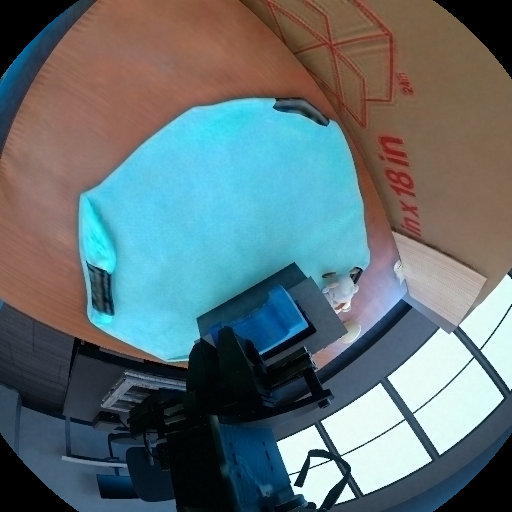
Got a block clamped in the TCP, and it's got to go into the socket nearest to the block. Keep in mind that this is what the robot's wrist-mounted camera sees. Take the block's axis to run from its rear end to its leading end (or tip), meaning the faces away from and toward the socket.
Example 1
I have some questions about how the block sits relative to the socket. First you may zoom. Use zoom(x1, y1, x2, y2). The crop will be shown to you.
zoom(180, 250, 360, 430)
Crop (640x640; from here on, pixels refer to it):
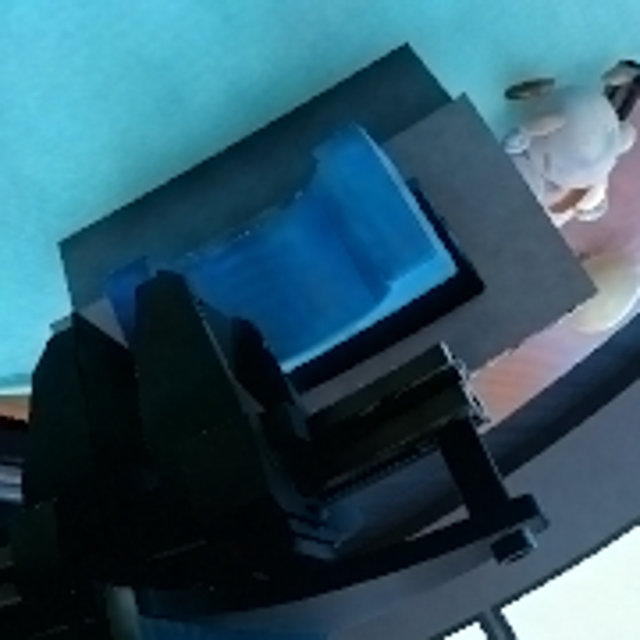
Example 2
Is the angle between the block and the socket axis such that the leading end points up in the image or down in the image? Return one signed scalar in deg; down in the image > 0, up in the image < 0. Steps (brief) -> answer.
Leading end at [306, 286]
20 mm back along its center line: [274, 275]
If it were straight, that would be at [285, 272]
The difference has a component of 2.7 px down in the image
At about 5.12 px/mm, that's 2.7 / 5.12 = 0.5 mm
Its rear end leans asin(0.5 / 20) = 1° that way, so its leading end points up in the image
Answer: -1
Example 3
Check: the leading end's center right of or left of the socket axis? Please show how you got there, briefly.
Leading end at [306, 286], socket at [331, 301]
Gap along the axis ≈ 7.8 mm
Pushed straight in, it lands at [313, 291]
Its miss has a component of 18.3 px left
Scale that way ≈ 4.43 px/mm
Offset = 18.3 / 4.43 = 4.1 mm
Answer: Left
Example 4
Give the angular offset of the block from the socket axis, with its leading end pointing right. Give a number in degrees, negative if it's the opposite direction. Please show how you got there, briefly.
Leading end at [306, 286]
20 mm back along its center line: [274, 275]
If it were straight, that would be at [285, 272]
The difference has a component of 10.9 px left
At about 5.14 px/mm, that's 10.9 / 5.14 = 2.1 mm
Its rear end leans asin(2.1 / 20) = 6° that way, so its leading end points right
Answer: +6
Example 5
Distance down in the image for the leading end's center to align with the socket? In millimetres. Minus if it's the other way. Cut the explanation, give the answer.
+2.4
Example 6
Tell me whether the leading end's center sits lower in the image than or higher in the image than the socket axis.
Higher
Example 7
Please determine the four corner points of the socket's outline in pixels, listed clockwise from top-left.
[184, 304], [416, 174], [487, 289], [242, 424]
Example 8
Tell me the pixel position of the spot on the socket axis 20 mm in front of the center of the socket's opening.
[314, 289]
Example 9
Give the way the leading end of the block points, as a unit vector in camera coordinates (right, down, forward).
[0.34, 0.42, 0.84]
